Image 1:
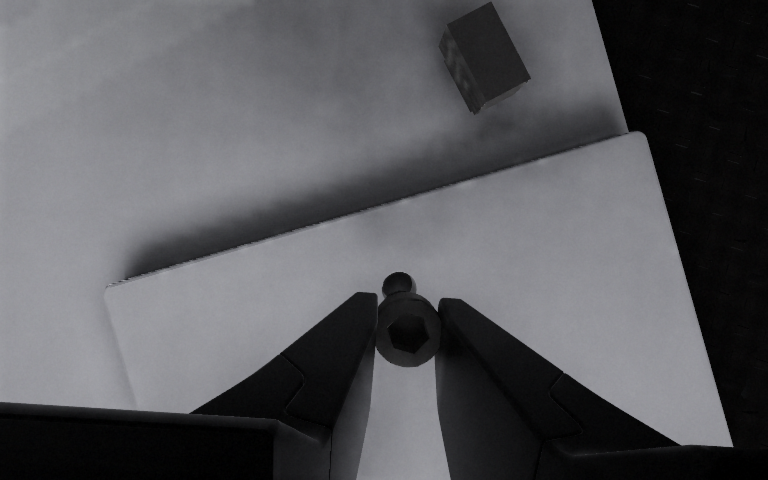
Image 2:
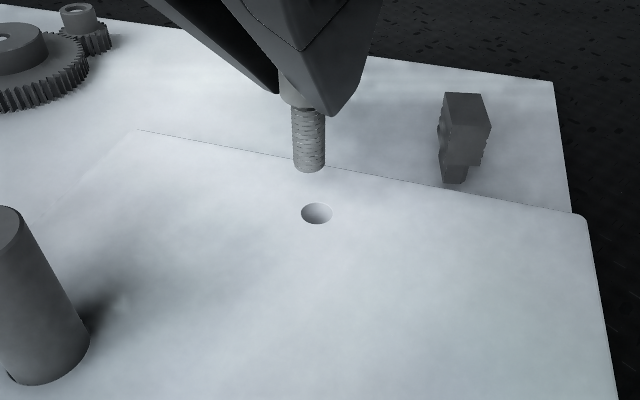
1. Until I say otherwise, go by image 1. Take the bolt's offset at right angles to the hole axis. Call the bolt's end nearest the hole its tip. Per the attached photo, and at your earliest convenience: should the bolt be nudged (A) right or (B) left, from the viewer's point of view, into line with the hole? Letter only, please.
A
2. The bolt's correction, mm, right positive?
1.0 mm
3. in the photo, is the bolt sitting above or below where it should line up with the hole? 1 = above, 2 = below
2
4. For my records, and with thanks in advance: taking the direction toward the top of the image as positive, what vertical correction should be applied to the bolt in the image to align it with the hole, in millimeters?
+2.4 mm
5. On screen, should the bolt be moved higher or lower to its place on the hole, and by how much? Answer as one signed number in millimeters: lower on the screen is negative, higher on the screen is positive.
+2.4 mm
